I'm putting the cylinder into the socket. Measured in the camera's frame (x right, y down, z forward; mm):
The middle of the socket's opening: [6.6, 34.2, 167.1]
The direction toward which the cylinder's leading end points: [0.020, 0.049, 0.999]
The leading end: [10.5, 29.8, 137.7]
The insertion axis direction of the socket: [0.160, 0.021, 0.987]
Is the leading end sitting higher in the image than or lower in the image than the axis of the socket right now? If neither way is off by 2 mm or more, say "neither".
higher

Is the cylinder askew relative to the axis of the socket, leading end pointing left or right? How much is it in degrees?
left, 8 degrees

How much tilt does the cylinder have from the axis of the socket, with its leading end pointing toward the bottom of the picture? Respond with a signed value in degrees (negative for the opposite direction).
+2

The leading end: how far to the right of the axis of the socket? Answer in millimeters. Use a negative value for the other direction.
+8.5
